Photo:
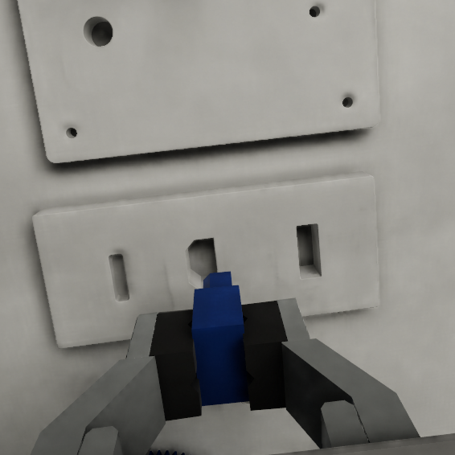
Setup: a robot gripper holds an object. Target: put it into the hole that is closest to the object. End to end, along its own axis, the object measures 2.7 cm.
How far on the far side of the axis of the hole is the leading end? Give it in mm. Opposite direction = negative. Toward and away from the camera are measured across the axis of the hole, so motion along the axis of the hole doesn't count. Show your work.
Leading end at (219, 297), hole at (201, 265)
Gap along the axis ≈ 20.2 mm
Pushed straight in, it lands at (217, 267)
Its miss has a component of 2.4 px further from the camera
Scale that way ≈ 2.73 px/mm
Offset = 2.4 / 2.73 = 0.9 mm
So: +0.9
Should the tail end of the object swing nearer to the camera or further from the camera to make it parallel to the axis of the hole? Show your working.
If it were straight, the object would be seen about 29° from end-on
It's seen about 34° from end-on
Its tail end leans 34 - 29 = 5° further from the camera, so its leading end points nearer to the camera
So: Nearer
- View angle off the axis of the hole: 25 degrees
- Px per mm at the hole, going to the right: 2.9
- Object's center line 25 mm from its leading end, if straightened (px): (222, 353)
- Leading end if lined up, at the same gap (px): (200, 295)
